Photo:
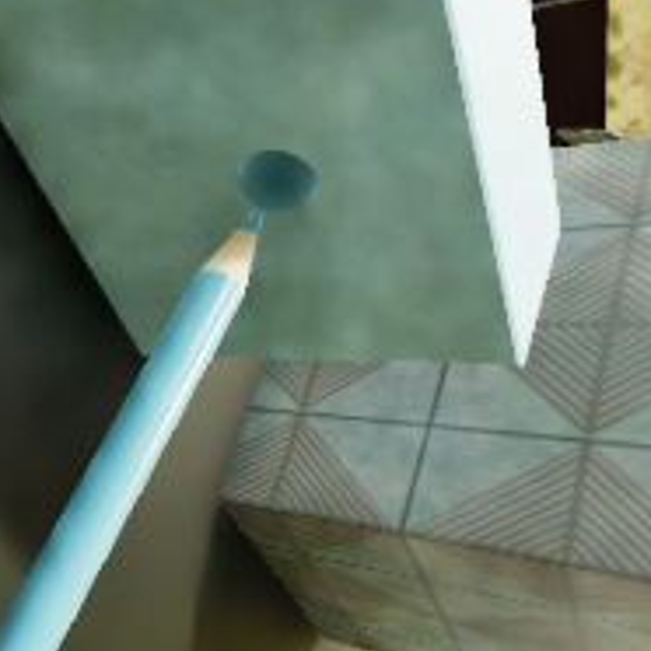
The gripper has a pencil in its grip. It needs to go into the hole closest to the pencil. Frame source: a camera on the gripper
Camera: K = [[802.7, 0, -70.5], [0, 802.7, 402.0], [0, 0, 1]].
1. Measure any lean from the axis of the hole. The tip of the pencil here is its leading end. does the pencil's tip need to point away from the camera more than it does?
yes
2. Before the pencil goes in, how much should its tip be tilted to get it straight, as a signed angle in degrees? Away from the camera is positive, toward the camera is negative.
+5°
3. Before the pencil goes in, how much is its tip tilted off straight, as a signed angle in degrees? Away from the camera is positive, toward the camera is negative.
-5°
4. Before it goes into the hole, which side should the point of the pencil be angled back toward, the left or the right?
It should be angled back toward the left.
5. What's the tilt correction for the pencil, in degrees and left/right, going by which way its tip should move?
2° left
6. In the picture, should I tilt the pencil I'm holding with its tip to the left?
Yes
